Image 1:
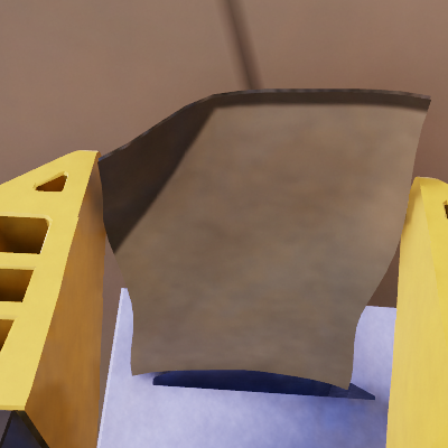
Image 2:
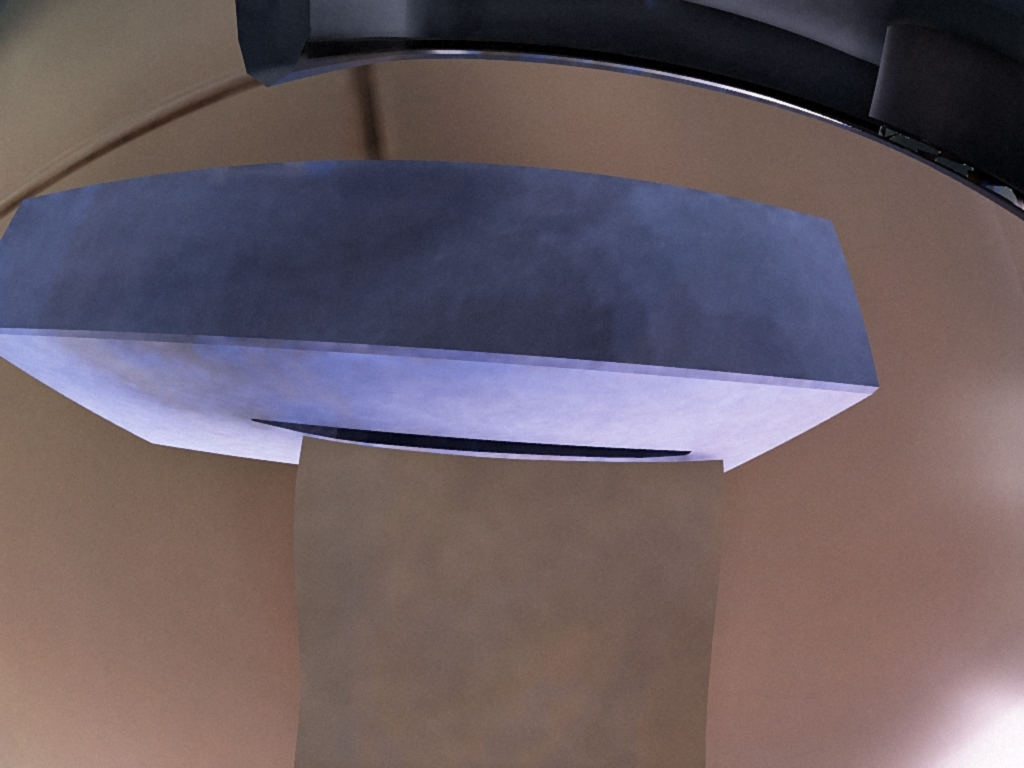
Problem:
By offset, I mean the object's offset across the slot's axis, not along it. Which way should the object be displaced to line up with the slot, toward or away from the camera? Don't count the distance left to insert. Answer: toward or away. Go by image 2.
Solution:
toward

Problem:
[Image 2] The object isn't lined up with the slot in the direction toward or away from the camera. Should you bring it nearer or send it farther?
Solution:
Nearer

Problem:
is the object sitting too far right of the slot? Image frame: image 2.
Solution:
yes

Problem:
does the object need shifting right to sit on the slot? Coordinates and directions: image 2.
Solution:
no

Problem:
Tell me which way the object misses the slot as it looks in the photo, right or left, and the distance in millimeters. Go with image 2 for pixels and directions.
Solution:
Right, 7 millimeters
